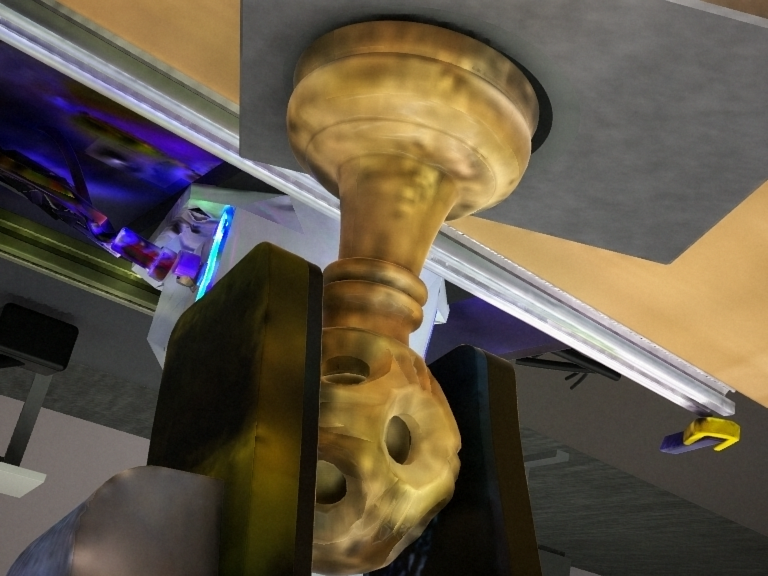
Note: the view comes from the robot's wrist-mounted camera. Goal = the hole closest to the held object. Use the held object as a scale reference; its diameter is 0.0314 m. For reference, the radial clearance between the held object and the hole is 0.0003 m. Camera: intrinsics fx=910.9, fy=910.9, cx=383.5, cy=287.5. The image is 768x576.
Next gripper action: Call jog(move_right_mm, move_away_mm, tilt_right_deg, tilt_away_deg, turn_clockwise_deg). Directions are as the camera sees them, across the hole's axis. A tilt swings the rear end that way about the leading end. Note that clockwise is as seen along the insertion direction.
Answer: jog(1.8, 2.5, 0, 1, 0)

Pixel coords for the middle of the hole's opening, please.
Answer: [428, 108]

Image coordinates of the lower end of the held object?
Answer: [415, 101]

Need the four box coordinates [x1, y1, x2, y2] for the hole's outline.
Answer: [309, 26, 551, 174]

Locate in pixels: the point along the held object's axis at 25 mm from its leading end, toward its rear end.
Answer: [378, 276]

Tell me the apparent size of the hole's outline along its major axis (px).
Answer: 248

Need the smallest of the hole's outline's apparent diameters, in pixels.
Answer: 141

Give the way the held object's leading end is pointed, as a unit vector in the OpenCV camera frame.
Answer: [0.19, -0.90, 0.39]

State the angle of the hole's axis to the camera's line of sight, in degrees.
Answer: 56

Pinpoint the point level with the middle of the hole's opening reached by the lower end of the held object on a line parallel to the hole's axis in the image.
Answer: [417, 95]

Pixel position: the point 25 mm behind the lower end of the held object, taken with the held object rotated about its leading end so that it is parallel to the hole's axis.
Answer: [376, 277]
